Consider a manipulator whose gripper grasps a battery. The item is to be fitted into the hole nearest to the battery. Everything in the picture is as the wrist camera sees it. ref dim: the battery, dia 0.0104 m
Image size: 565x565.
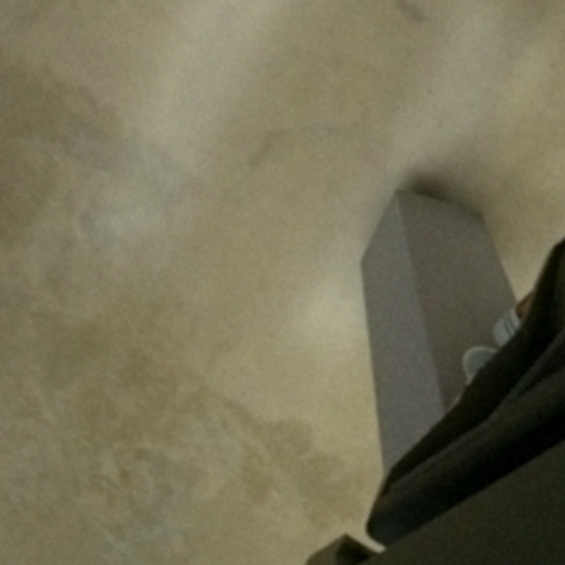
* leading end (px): [508, 342]
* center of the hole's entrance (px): [493, 372]
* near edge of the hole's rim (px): [483, 390]
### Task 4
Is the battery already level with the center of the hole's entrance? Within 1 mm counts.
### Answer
no
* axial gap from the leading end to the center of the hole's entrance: 4.7 mm
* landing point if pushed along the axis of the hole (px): [499, 356]
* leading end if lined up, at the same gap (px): [502, 358]
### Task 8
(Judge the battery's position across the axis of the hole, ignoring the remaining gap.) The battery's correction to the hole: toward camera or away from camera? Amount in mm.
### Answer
Toward camera, 6.6 mm.
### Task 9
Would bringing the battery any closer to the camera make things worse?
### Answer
No
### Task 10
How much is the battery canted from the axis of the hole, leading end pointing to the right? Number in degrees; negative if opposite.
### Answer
-13.6
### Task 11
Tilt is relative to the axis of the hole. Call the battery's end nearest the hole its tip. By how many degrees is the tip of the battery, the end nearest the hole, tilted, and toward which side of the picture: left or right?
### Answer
13.6° to the left
